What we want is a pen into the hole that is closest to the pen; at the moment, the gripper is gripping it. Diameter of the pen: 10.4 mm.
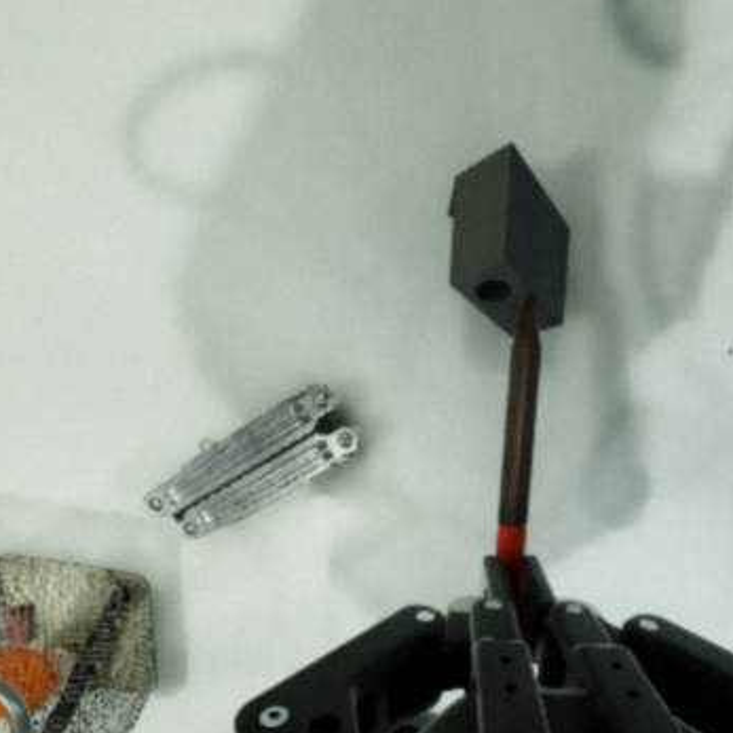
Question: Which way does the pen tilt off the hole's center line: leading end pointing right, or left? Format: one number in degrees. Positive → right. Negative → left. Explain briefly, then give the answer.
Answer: Leading end at (530, 293)
50 mm back along its center line: (517, 453)
If it were straight, that would be at (519, 449)
The difference has a component of 0.9 px left
At about 3.01 px/mm, that's 0.9 / 3.01 = 0.3 mm
Its back end leans asin(0.3 / 50) = 0° that way
Answer: 0
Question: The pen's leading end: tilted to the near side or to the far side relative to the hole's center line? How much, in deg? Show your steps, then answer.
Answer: If it were straight, the pen would be seen about 60° from end-on
It's seen about 67° from end-on
Its back end leans 67 - 60 = 7° to the far side, so its leading end points to the near side
Answer: Near side, 7 deg
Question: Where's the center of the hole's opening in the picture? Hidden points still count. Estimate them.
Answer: (493, 291)
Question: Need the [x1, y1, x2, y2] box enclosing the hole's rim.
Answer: [475, 280, 511, 301]
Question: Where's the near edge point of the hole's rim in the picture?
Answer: (493, 280)
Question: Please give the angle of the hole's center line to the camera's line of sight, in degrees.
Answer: 60 deg
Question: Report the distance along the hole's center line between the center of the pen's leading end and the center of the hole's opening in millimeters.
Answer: 0.8 mm
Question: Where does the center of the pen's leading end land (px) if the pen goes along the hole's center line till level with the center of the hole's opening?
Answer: (530, 290)
